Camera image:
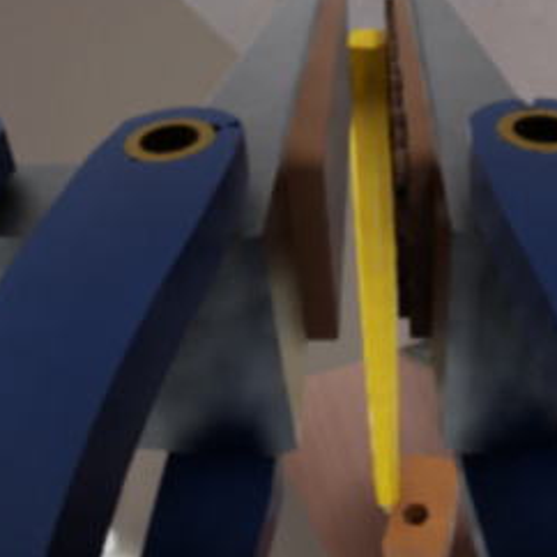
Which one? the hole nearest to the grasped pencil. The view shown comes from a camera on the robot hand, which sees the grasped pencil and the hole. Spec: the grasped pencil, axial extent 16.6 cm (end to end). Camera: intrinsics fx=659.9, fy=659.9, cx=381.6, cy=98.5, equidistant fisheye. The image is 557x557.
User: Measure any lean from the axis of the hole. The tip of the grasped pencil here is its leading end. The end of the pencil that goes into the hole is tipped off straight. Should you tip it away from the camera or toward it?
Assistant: toward
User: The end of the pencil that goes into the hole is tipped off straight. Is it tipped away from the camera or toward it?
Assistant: away
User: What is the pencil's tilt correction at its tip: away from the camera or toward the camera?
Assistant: The tip needs 4° toward the camera.
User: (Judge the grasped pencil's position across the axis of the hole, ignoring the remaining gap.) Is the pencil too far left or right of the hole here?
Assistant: left
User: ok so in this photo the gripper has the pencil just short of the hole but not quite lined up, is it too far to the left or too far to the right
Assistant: too far to the left
